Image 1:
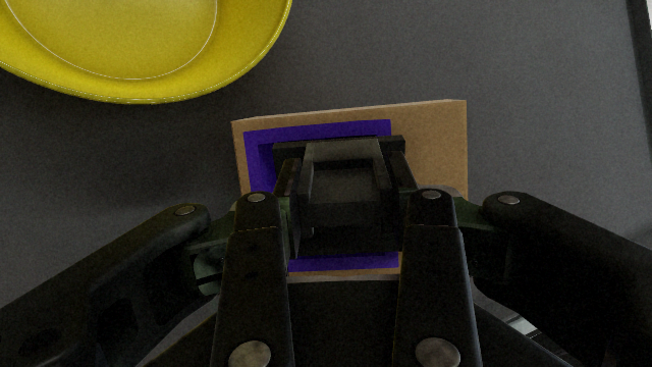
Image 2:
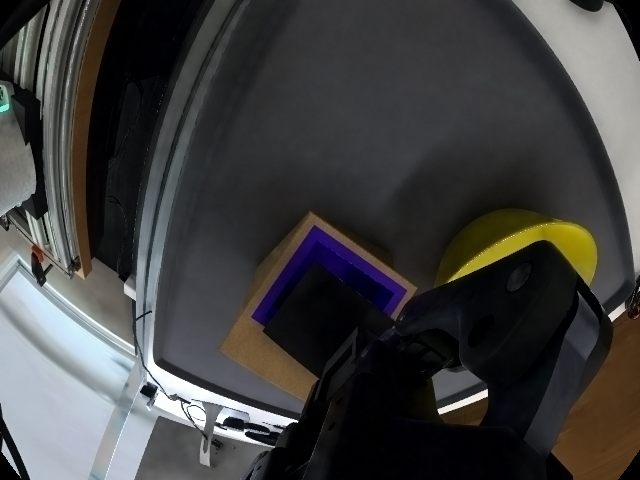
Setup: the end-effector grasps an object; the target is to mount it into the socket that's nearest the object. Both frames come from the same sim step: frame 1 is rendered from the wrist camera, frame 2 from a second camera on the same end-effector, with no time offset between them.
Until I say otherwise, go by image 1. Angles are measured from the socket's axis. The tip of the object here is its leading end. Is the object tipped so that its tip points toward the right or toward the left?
Its tip points toward the left.
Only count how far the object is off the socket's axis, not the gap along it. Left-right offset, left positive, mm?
-8.9 mm
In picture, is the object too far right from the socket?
Yes
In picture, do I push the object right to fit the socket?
No
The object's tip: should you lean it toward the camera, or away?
away
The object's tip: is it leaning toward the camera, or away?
toward
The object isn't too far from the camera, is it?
No, it isn't.
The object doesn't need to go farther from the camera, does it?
Yes, it does.
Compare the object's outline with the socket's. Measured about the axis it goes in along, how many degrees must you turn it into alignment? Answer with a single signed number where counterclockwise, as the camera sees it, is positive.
+2 degrees
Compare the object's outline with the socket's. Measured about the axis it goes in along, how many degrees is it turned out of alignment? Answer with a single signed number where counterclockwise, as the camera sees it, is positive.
-2 degrees
